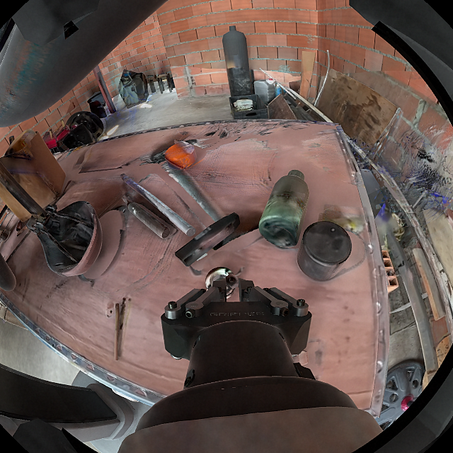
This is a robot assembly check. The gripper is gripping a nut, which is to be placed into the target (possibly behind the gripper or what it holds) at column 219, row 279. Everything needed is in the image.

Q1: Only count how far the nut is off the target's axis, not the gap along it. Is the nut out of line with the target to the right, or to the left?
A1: right
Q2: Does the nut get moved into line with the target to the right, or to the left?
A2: left
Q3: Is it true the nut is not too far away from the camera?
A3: Yes
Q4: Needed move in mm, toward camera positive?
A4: -16.6 mm
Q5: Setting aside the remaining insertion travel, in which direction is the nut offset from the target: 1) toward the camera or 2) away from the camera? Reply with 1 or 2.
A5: 1
